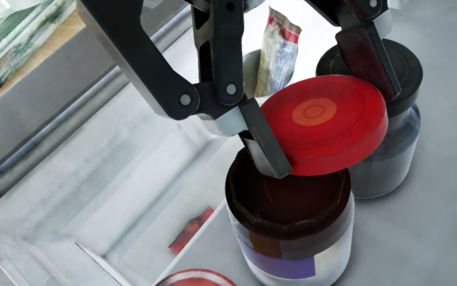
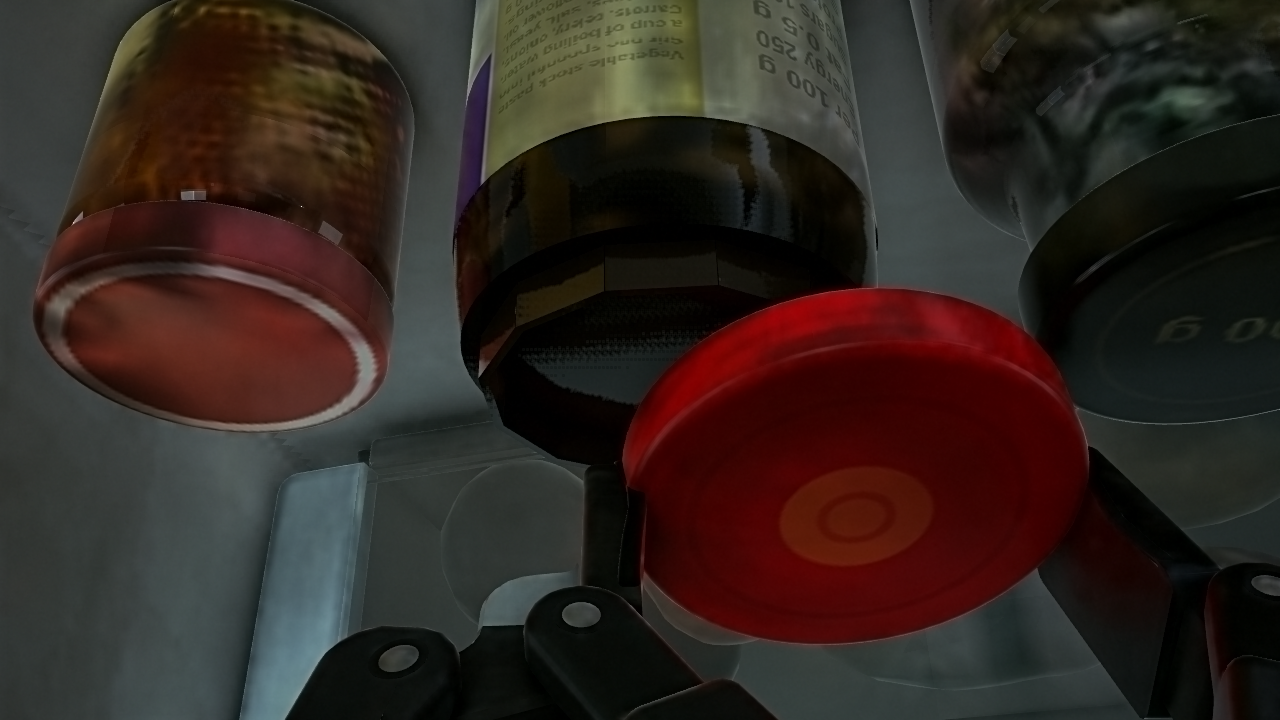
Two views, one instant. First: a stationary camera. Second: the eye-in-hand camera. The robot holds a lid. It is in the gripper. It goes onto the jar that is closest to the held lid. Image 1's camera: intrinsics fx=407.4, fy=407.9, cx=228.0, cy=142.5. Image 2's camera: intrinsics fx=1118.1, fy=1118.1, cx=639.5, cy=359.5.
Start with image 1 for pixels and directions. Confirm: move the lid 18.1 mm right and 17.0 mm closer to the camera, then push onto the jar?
No. That move goes the wrong way. Tilt the lid's back end 9° right and 13° closer to the camera, pivoting on its leading end. Shift the lid 18.1 mm left and 17.0 mm closer to the camera. Then push it straight on.
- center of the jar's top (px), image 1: [284, 174]
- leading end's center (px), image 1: [318, 129]
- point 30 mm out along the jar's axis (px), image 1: [279, 137]
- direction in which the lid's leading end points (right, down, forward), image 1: [0.33, 0.74, 0.59]
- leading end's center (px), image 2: [842, 459]
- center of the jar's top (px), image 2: [668, 395]
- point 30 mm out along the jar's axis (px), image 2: [676, 583]
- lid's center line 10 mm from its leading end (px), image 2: [854, 512]
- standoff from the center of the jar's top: 12.4 mm
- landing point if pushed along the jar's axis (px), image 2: [833, 385]
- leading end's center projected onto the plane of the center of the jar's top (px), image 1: [318, 144]
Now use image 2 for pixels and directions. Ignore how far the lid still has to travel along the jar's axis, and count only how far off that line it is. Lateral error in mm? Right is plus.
24.8 mm
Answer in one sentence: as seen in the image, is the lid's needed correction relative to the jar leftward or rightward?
Its needed correction is leftward.
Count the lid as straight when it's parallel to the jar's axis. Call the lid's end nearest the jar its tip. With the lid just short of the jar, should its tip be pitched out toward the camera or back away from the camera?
Out toward the camera
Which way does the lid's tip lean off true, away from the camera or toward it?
Away
